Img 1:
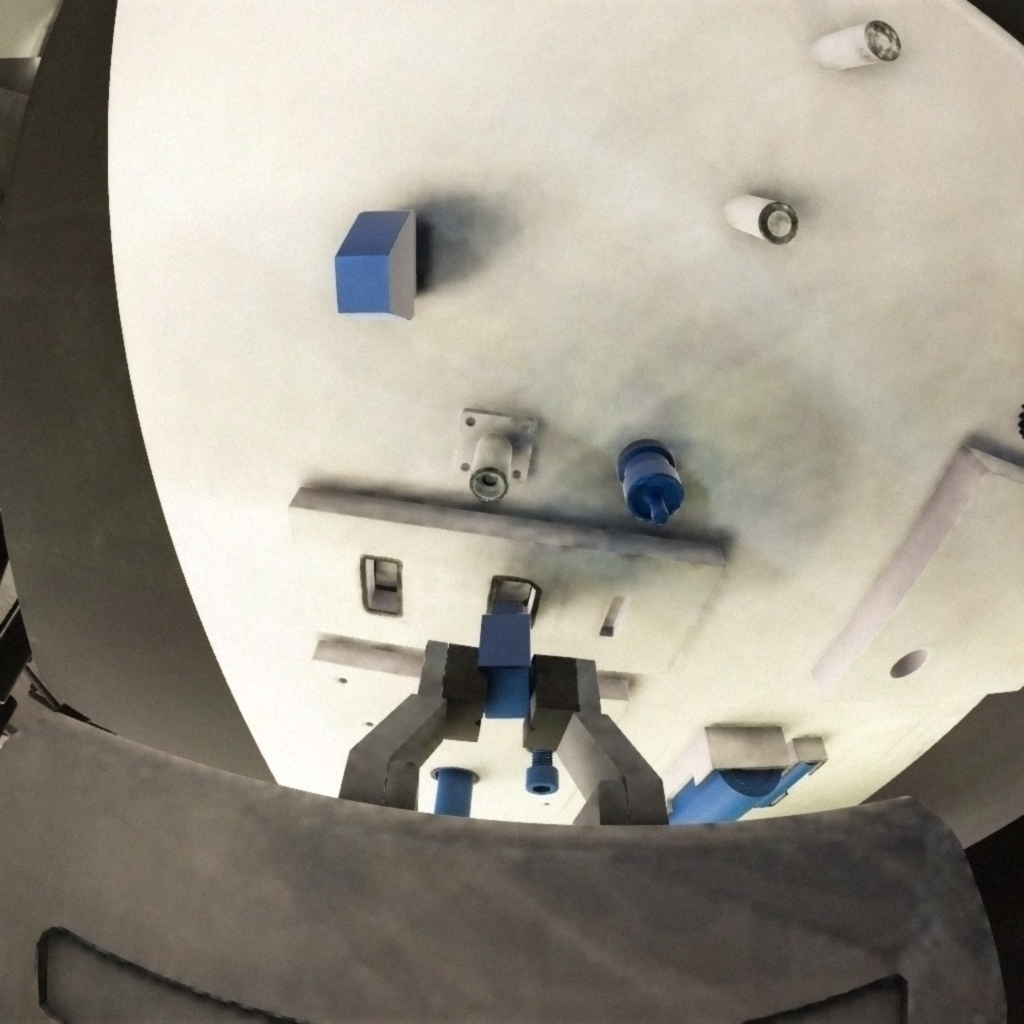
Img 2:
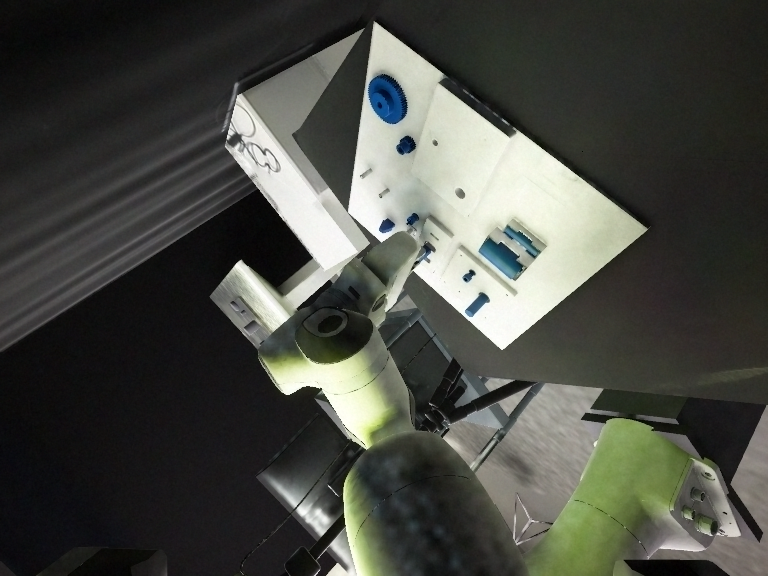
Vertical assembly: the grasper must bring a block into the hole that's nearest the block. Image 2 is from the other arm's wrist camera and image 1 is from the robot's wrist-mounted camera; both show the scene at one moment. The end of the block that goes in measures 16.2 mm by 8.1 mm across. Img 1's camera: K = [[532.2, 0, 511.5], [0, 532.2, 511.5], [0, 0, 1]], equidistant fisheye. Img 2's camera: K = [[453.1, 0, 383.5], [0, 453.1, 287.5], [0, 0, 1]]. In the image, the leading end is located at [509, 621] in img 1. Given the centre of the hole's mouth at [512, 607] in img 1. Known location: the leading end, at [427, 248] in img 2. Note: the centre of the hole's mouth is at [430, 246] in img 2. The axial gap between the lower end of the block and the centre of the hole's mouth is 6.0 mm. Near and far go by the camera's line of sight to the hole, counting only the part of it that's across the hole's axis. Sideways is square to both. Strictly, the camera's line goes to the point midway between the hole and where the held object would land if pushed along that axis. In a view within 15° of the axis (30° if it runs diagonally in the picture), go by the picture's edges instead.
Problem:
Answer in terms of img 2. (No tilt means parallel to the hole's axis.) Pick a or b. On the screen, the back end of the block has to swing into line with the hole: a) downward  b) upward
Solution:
a
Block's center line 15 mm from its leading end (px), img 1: [507, 665]
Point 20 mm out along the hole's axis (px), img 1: [508, 665]
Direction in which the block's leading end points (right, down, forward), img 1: [0.02, -0.56, 0.83]
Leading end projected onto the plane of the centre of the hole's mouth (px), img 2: [429, 246]

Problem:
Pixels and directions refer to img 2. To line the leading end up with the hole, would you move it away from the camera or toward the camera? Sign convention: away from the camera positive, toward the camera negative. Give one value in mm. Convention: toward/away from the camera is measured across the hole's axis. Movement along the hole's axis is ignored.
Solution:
-0.8
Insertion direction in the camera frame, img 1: [0.04, -0.60, 0.80]

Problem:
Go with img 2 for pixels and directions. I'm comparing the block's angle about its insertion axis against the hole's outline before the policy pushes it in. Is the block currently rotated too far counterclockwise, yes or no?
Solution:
Yes.

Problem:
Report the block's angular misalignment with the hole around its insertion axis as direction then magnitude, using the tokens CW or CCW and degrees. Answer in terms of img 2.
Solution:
CCW 11
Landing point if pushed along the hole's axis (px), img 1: [510, 605]
